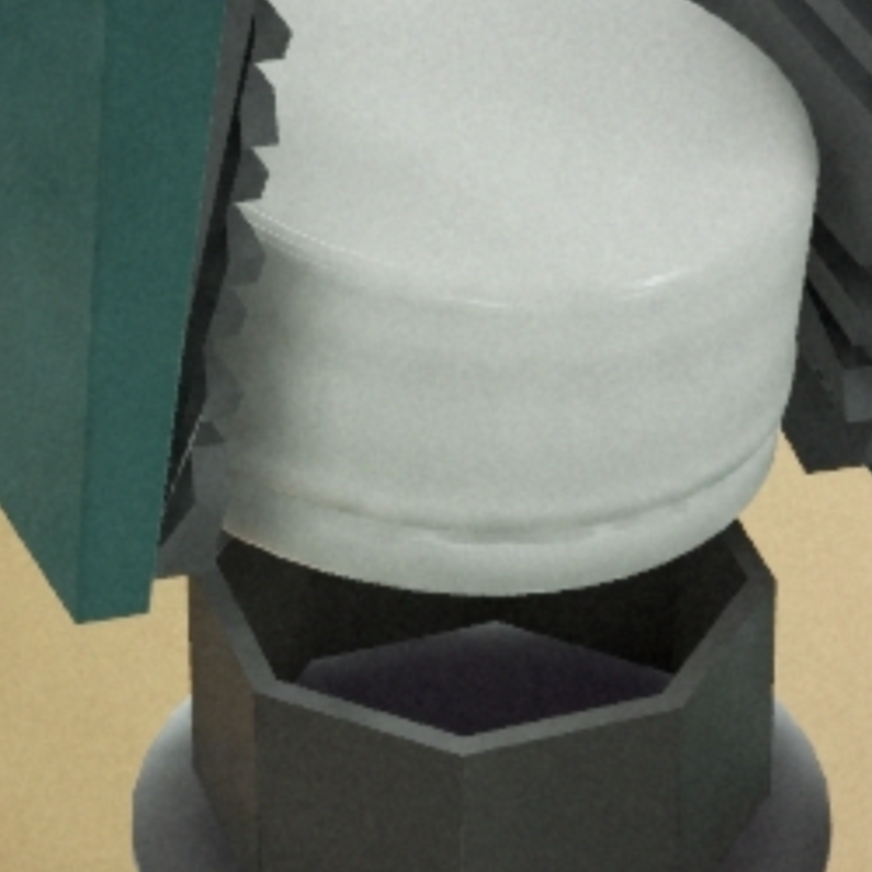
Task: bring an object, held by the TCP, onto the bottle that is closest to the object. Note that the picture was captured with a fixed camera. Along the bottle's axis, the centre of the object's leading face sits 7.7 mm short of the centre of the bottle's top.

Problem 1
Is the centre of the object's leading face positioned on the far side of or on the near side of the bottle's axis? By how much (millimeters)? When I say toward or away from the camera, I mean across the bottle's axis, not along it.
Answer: far side, 4.7 mm

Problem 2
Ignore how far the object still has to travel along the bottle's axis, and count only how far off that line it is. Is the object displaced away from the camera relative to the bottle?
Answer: Yes

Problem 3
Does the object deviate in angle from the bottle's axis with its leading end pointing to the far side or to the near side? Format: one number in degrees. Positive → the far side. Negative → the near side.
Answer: -2.7

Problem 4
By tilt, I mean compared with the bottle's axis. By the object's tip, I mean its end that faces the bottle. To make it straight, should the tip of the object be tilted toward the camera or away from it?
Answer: The tip should be tilted 2.7° away from the camera.

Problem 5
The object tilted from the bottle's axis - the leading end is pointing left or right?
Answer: left

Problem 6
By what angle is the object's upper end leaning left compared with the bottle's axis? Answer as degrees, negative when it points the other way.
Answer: -6.0

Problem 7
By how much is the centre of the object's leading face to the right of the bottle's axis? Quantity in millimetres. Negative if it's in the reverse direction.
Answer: -2.4

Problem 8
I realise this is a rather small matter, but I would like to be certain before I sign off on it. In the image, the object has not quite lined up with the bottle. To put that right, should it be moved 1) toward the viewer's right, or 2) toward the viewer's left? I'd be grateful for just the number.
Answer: 1
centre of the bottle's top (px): (478, 567)
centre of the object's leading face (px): (436, 399)
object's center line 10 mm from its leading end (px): (457, 243)
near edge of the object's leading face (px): (435, 598)
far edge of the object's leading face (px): (437, 216)
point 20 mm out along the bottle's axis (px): (482, 264)
